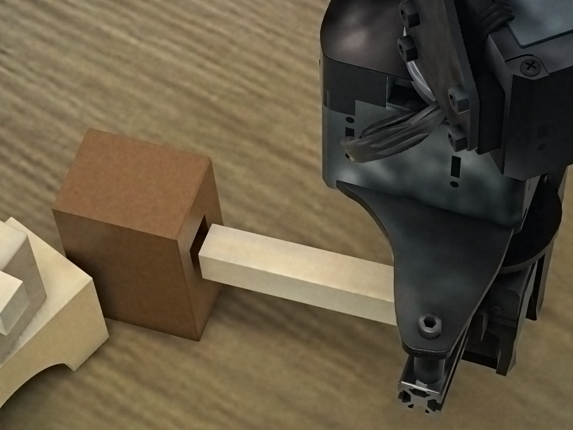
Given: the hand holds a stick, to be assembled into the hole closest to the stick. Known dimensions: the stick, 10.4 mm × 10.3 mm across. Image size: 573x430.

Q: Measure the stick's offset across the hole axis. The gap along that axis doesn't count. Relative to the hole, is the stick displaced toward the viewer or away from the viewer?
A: Away from the viewer
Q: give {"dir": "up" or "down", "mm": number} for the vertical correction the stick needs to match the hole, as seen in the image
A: {"dir": "up", "mm": 1.2}
